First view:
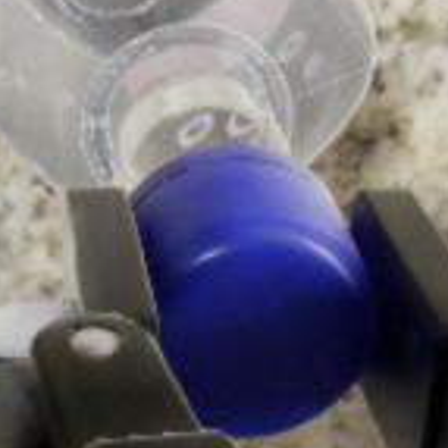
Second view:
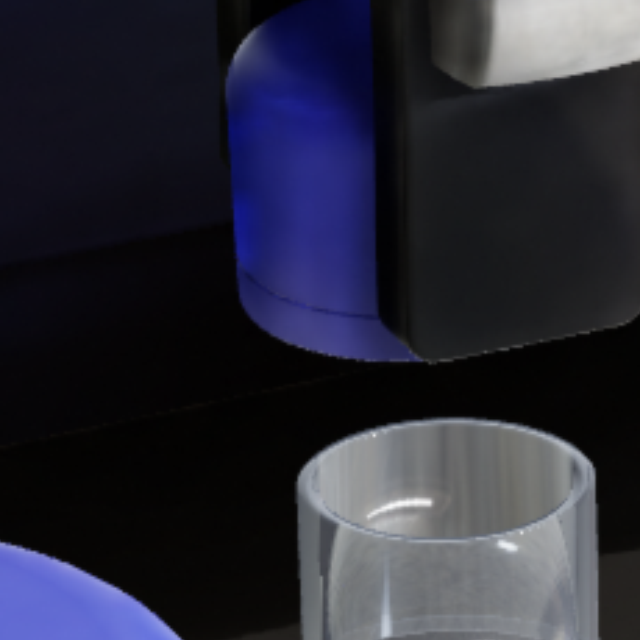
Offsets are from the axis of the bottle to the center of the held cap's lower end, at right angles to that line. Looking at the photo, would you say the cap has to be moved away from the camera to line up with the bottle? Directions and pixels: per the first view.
No
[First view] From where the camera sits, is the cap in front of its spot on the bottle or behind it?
behind
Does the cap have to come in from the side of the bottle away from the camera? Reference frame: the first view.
Yes
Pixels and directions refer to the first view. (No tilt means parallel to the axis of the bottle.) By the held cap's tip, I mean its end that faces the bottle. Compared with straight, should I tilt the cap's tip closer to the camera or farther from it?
Farther from the camera.
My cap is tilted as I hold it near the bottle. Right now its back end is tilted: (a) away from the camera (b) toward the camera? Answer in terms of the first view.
a
